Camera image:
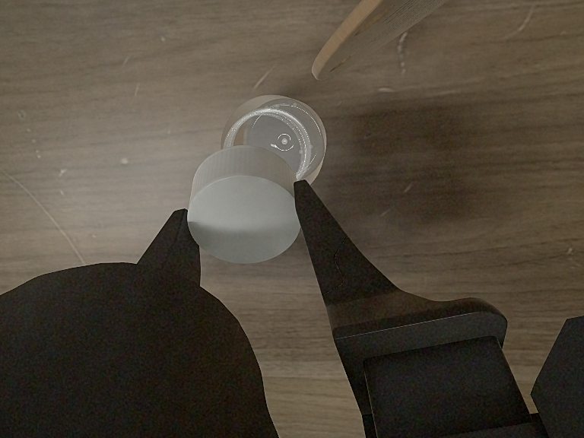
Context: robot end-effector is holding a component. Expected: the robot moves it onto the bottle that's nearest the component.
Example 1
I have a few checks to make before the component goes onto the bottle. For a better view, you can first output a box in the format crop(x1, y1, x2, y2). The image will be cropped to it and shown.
crop(170, 30, 390, 250)
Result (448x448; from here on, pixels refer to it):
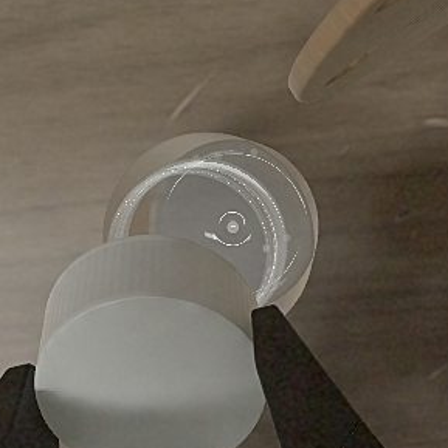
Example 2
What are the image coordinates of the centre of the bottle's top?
x=188, y=253
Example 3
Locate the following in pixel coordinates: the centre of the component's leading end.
x=154, y=328
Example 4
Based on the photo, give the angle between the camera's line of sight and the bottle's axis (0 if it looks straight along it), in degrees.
10
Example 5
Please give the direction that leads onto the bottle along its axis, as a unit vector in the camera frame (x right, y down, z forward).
[0.09, -0.23, 0.97]
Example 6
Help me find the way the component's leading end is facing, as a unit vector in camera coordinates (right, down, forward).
[-0.07, -0.62, 0.78]
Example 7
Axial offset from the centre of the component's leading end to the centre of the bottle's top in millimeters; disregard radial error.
Can't tell exactly when looking along the axis: about 4 to 22 mm. A look from the side would help.
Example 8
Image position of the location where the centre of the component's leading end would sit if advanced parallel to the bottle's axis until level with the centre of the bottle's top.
x=167, y=315
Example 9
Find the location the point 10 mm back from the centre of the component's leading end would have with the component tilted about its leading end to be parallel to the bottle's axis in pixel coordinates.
x=142, y=338
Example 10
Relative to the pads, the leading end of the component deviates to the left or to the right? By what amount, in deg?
1° left
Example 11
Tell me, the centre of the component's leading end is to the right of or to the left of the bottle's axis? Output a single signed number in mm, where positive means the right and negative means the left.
-4.1
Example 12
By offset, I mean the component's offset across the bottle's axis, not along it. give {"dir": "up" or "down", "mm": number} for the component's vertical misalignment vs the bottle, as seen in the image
{"dir": "down", "mm": 11.5}
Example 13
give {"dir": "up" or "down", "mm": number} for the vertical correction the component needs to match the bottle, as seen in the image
{"dir": "up", "mm": 11.5}
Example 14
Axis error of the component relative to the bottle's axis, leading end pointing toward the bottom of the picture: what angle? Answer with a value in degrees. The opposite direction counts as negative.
-25
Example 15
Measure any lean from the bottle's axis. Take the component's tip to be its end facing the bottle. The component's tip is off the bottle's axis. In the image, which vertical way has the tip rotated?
Up
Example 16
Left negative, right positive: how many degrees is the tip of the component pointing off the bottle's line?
-9°
